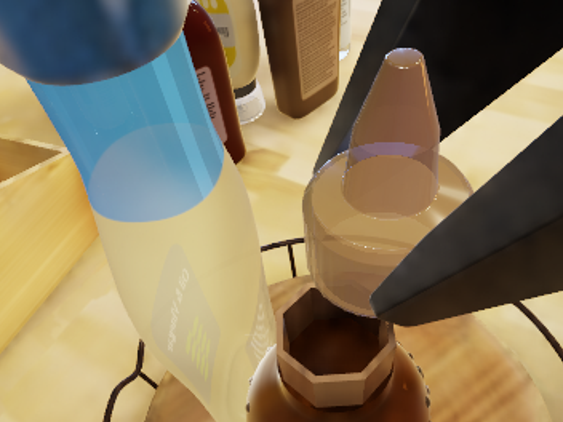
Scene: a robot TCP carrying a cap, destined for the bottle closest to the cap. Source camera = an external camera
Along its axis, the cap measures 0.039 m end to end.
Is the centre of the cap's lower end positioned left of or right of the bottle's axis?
Right
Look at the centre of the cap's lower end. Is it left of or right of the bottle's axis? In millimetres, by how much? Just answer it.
Right, 9 mm
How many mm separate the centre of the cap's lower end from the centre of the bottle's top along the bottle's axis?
4 mm
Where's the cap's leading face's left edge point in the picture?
(306, 255)
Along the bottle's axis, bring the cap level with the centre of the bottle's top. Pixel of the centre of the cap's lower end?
(378, 269)
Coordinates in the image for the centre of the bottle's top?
(334, 327)
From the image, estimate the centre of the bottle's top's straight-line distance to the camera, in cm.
8.4 cm
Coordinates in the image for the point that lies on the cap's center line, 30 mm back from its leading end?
(396, 120)
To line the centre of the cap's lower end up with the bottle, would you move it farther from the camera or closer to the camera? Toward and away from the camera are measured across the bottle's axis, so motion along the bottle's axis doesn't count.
Closer
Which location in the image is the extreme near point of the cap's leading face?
(379, 320)
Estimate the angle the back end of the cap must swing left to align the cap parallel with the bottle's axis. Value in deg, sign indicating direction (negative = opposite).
0
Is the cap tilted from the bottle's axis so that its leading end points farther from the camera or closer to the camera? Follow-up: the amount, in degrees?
0°
